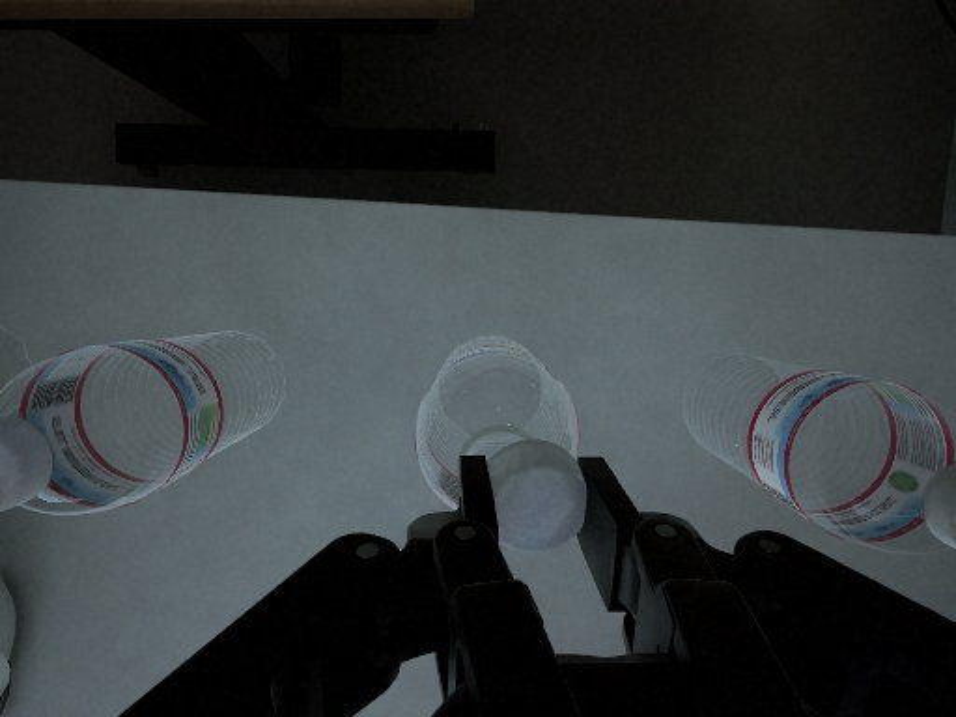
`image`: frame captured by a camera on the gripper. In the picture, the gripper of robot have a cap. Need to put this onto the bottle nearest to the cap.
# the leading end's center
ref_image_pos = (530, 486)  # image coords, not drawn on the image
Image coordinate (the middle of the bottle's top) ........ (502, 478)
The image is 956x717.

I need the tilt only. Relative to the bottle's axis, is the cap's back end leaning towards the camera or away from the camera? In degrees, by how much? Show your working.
Leading end at (530, 486)
10 mm back along its center line: (535, 505)
If it were straight, that would be at (533, 498)
The difference has a component of 8.2 px away from the camera
At about 3.81 px/mm, that's 8.2 / 3.81 = 2.2 mm
Its back end leans asin(2.2 / 10) = 13° that way, so its leading end points towards the camera
Final answer: 13 degrees away
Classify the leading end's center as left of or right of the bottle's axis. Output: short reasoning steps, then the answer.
Leading end at (530, 486), bottle at (502, 478)
Gap along the axis ≈ 14.6 mm
Pushed straight on, it lands at (526, 471)
Its miss has a component of 25.0 px right
Scale that way ≈ 3.39 px/mm
Offset = 25.0 / 3.39 = 7.4 mm
Final answer: Right
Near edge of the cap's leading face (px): (521, 439)
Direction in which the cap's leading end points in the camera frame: [-0.05, -0.30, 0.95]
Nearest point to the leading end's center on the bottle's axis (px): (504, 494)
